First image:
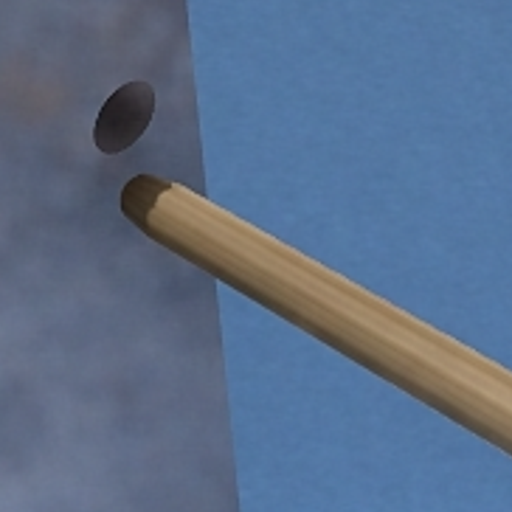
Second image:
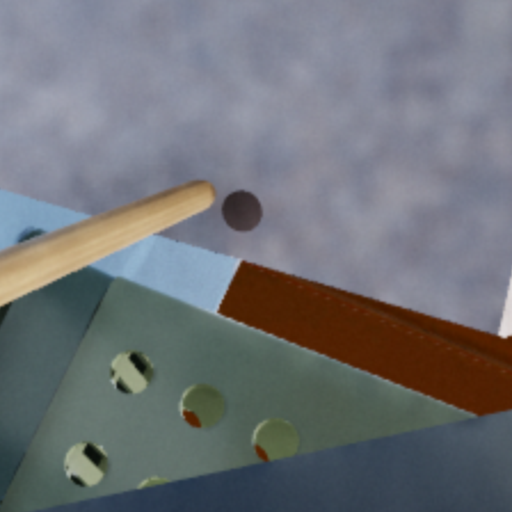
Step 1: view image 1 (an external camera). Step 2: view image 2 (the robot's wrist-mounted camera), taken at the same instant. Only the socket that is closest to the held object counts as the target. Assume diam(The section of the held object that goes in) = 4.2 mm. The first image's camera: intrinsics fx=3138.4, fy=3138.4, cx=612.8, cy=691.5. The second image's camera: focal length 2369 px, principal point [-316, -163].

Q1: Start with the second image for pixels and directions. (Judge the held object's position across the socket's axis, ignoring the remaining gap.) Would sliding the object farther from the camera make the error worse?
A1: Yes
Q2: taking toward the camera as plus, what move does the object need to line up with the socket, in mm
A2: +4 mm
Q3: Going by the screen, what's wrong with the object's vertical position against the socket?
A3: It's high
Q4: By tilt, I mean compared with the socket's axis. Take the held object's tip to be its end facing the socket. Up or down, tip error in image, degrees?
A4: Up 5°
